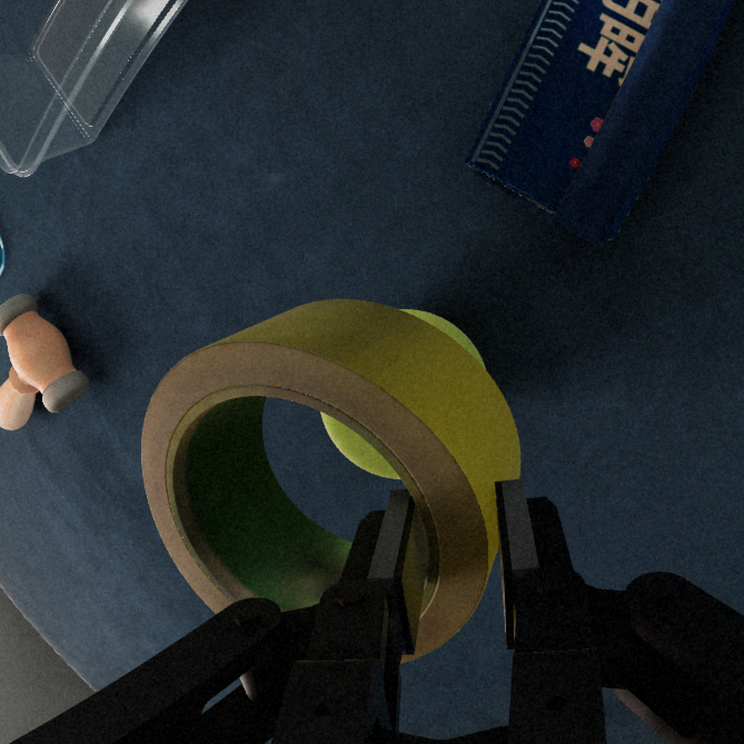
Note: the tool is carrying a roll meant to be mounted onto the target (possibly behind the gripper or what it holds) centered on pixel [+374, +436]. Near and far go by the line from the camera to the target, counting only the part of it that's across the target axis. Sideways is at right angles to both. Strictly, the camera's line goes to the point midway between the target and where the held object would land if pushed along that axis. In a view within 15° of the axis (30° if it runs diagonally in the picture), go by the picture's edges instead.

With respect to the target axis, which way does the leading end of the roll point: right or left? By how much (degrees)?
Right, 4°
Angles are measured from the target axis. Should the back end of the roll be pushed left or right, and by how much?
Right, 4°
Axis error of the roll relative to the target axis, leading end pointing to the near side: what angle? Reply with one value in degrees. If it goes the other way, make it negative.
-5
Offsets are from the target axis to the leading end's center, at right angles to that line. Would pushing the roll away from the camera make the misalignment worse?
Yes
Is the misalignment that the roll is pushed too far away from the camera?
Yes
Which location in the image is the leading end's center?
x=361, y=453
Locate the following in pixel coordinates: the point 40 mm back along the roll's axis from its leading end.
x=304, y=515
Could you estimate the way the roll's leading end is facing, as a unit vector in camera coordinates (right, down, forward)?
[0.39, -0.20, 0.90]
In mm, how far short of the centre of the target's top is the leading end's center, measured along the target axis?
7.6 mm
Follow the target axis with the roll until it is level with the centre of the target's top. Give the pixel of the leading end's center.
x=369, y=442
